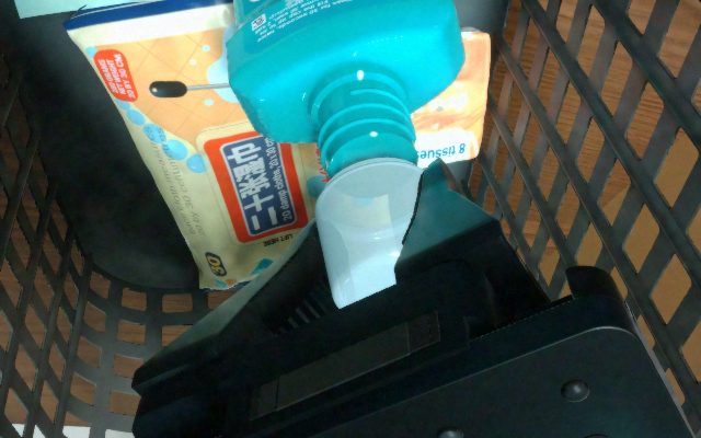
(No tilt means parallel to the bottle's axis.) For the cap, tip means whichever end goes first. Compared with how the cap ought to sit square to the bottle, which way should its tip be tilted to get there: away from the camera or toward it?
Away from the camera
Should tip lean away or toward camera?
away
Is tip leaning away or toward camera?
toward
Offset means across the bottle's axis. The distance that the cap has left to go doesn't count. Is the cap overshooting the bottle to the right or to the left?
left
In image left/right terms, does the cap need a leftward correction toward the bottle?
No
